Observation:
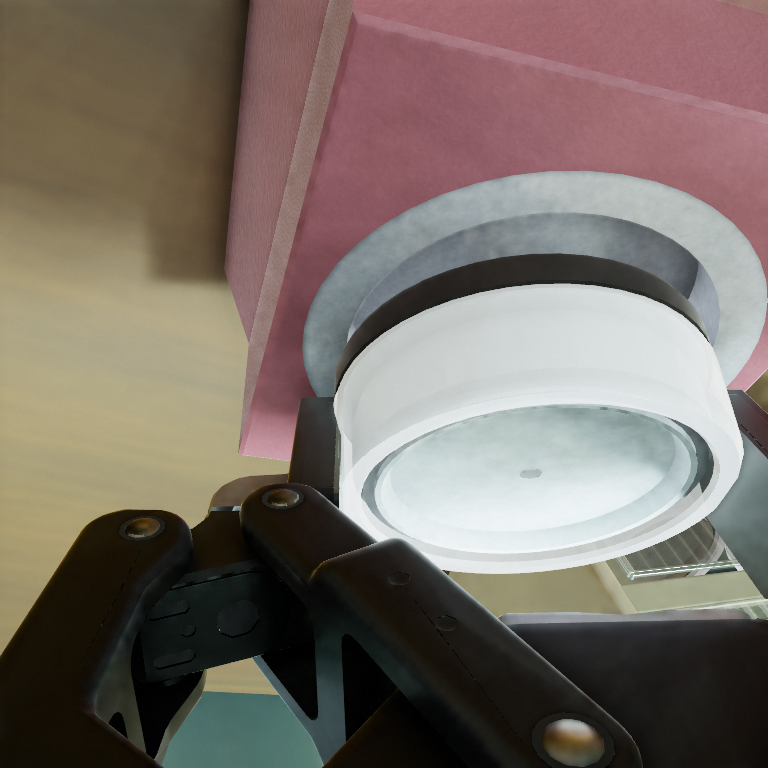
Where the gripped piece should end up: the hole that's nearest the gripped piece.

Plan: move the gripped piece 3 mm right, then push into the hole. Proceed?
No. Tilt the gripped piece's tail end 4° towards the camera, pivoting on its leading end. Then make that move, and push it straight in.
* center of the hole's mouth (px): [529, 353]
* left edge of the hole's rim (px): [351, 381]
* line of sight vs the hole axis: 51°
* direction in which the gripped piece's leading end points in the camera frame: [-0.03, -0.83, 0.56]
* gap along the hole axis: 5 mm
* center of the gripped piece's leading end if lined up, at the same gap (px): [532, 373]
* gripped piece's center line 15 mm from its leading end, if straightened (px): [526, 437]
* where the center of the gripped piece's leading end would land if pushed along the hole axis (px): [513, 354]
